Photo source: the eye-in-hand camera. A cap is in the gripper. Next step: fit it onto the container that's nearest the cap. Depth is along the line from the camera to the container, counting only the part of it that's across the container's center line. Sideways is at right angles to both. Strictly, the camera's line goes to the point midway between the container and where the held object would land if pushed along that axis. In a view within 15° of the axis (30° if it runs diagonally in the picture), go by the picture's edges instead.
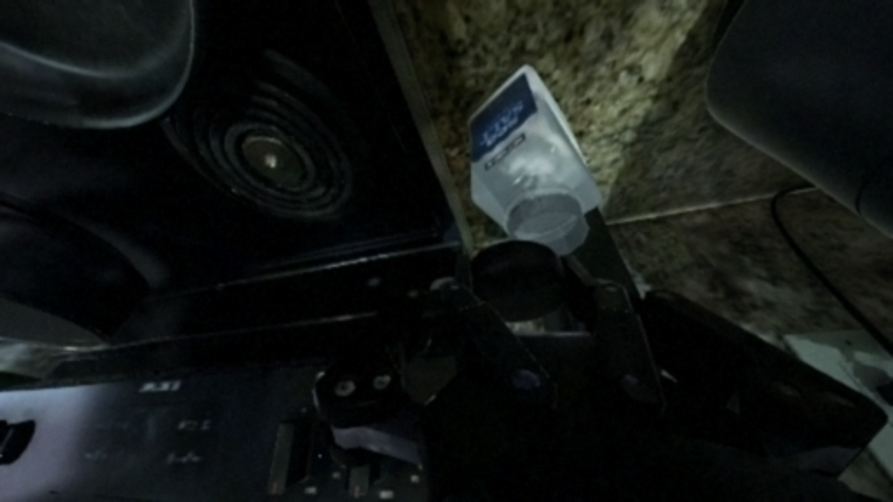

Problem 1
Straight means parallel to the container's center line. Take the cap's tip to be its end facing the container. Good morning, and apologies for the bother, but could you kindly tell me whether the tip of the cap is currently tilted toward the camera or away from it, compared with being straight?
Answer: Away
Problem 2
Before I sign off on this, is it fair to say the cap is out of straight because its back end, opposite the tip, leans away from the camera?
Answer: No
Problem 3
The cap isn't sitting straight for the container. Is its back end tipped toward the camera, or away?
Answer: Toward
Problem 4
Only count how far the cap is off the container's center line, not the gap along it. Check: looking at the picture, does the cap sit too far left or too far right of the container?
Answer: Too far left
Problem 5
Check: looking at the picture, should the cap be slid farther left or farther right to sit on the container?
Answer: Farther right
